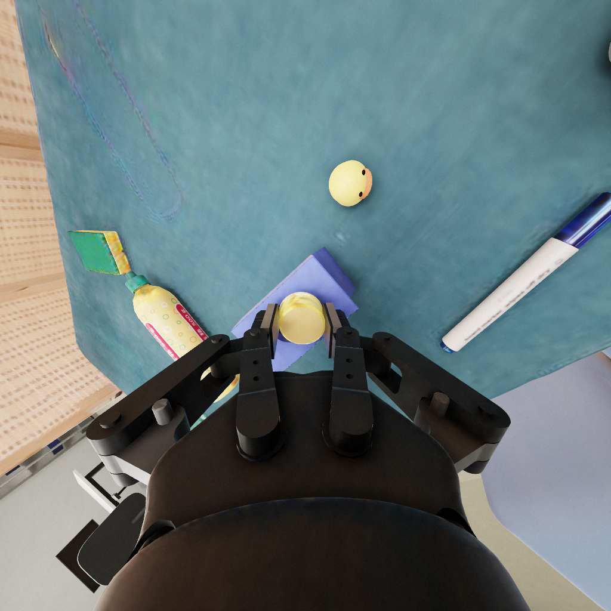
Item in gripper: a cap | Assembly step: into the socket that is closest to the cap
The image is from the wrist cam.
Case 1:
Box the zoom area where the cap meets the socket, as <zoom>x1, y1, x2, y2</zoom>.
<zoom>240, 250, 350, 360</zoom>
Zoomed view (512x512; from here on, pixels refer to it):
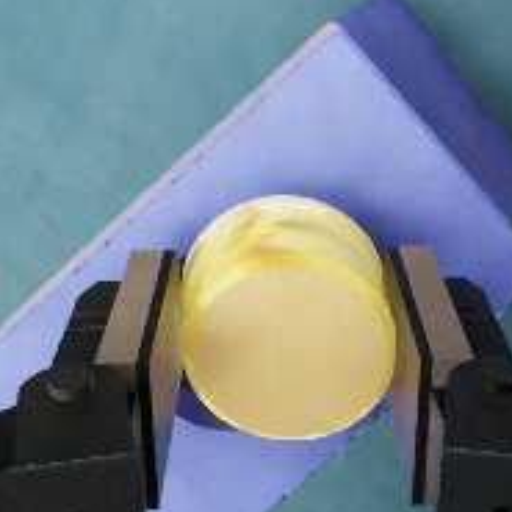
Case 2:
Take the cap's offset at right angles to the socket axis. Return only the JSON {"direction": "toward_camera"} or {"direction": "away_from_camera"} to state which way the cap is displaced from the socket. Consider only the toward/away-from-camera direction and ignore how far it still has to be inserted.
{"direction": "toward_camera"}
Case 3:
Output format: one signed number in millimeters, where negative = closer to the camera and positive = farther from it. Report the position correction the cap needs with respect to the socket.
12
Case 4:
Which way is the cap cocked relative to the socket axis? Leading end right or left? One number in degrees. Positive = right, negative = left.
-1
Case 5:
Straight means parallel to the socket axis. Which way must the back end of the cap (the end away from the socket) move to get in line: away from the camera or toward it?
Toward it
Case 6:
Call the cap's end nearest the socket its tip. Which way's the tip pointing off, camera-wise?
Toward the camera.
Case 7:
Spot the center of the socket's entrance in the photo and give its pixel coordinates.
(231, 340)
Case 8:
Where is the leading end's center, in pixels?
(283, 288)
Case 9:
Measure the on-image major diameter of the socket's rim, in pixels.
198 px
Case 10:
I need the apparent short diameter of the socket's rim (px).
184 px
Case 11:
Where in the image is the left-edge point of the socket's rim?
(131, 336)
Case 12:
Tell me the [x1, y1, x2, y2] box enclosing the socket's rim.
[131, 245, 329, 430]
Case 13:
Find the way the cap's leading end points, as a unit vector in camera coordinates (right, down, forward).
[-0.04, -0.40, 0.92]
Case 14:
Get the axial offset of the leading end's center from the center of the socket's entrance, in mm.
9 mm
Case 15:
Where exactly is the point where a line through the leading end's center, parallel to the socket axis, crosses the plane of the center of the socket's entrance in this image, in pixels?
(282, 274)
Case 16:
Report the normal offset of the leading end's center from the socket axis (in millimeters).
15 mm
